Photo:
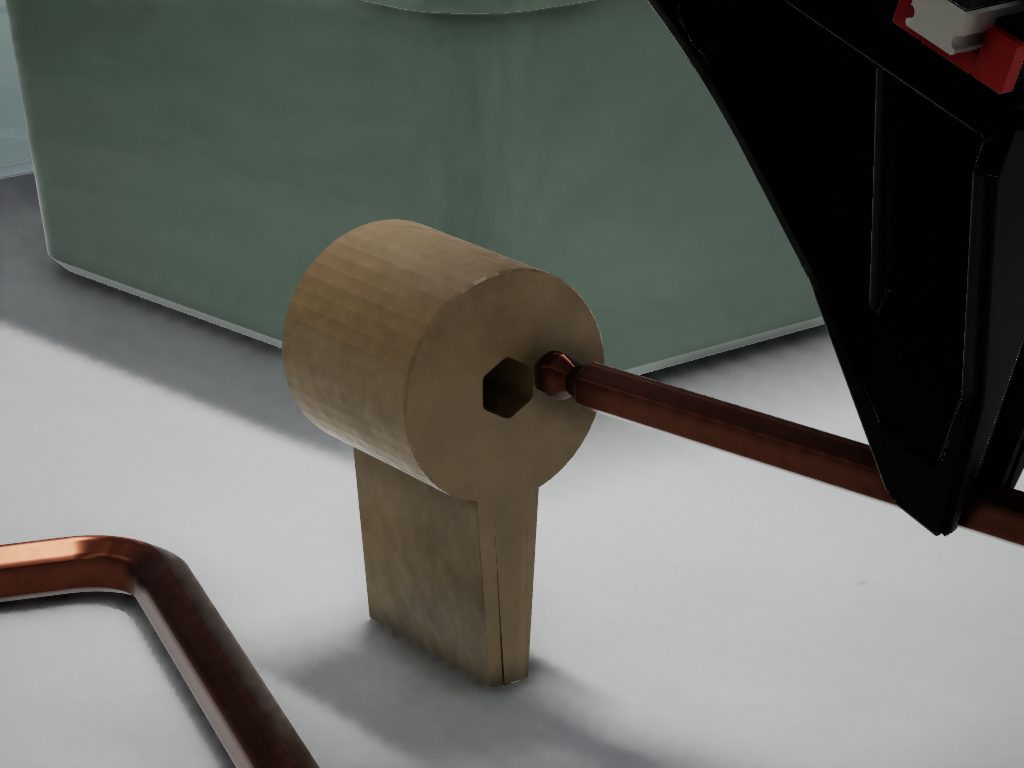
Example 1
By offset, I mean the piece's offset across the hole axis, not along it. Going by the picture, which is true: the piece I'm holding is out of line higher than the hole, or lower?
higher
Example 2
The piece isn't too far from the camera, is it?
Yes, it is.
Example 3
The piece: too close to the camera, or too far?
Too far
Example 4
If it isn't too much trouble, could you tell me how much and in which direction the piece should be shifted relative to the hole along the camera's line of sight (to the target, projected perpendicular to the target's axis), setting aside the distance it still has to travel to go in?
3.5 mm toward the camera
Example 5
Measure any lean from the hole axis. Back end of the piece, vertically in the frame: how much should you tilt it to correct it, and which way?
4°, down
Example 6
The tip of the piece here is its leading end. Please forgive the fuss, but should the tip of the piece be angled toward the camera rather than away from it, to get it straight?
No
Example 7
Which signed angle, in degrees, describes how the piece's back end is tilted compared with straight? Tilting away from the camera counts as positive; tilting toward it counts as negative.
+6°
